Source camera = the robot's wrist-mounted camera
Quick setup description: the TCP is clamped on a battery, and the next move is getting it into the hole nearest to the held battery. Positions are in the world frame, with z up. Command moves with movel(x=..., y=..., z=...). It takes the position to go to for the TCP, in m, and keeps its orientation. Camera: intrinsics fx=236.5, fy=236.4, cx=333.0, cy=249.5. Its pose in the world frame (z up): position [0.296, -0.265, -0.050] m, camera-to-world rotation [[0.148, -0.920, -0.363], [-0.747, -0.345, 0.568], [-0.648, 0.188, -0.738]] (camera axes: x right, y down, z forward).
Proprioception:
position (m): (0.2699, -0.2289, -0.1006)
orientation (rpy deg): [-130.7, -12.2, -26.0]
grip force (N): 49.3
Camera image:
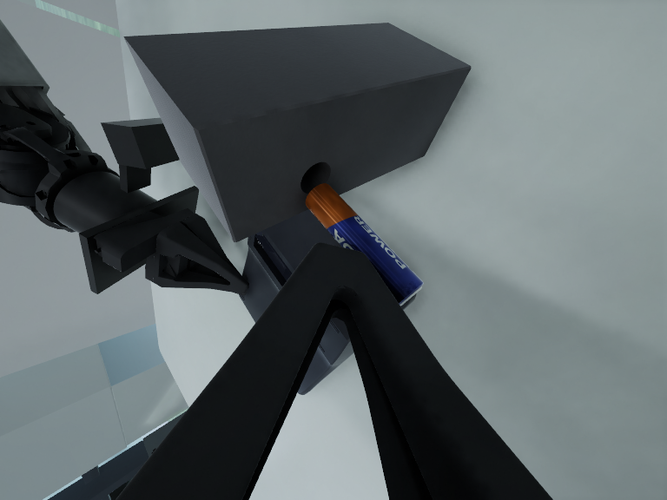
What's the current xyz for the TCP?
(0.2699, -0.2289, -0.1006)
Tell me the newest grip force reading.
49.3 N
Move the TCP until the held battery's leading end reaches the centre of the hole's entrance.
movel(x=0.2751, y=-0.2314, z=-0.0974)
